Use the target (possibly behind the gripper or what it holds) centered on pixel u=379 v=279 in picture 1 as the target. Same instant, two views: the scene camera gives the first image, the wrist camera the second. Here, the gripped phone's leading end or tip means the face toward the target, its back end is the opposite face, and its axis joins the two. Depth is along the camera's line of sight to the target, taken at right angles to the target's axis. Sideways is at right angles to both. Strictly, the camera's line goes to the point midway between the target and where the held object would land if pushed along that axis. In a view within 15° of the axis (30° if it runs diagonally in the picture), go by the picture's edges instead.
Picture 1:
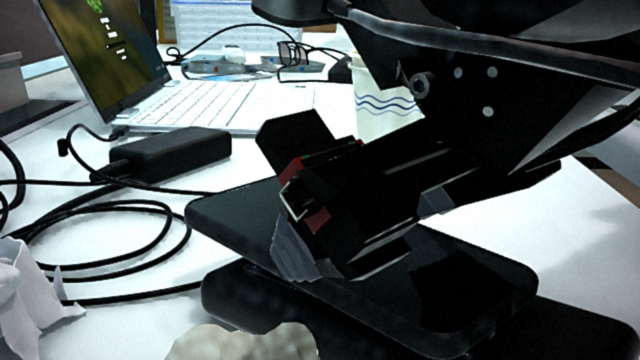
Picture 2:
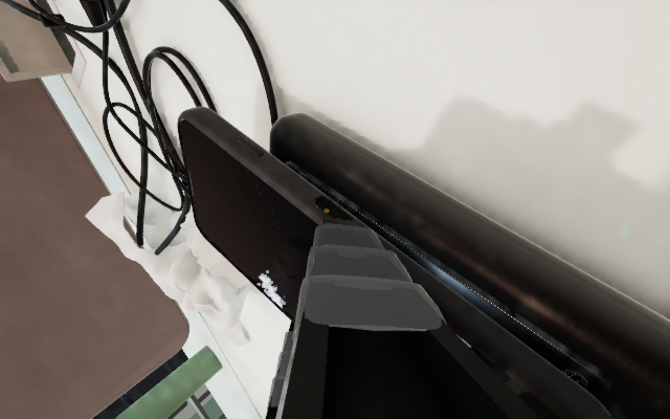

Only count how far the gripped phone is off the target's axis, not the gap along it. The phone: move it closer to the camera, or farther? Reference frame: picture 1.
Closer

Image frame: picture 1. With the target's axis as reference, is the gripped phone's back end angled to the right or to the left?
Right

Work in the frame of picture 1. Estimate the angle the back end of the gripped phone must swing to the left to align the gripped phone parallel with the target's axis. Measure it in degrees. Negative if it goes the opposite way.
+2.1

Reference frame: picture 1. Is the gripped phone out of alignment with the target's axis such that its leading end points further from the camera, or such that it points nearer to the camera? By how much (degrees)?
2.7° further

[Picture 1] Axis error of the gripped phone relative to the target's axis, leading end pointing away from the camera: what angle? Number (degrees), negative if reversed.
+2.7

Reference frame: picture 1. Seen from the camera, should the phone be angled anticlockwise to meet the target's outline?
Yes

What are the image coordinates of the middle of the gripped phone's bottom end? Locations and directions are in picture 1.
(344, 255)

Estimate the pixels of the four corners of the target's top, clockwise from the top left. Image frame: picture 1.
(238, 267), (319, 228), (531, 292), (470, 357)

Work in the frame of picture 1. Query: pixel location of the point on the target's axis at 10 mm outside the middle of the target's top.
(380, 260)

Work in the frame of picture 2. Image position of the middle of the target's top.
(381, 296)

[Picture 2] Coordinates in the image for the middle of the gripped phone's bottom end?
(333, 278)

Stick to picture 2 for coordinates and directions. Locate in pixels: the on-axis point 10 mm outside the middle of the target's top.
(368, 313)

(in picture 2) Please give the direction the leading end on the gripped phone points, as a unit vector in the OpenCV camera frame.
[0.59, -0.48, 0.64]

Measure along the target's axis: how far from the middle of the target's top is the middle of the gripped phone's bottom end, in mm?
7.1 mm

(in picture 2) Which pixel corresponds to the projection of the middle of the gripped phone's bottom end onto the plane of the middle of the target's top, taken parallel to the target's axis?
(344, 268)

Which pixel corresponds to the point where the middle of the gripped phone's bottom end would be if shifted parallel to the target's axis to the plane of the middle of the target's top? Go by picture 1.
(344, 268)

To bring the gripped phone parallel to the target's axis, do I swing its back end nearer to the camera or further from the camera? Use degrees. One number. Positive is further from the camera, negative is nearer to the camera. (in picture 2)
-0.5

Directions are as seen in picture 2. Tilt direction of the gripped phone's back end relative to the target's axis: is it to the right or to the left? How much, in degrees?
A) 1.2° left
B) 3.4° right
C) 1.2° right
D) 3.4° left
B

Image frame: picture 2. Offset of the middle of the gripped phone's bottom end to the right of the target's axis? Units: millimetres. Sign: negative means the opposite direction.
-18.9
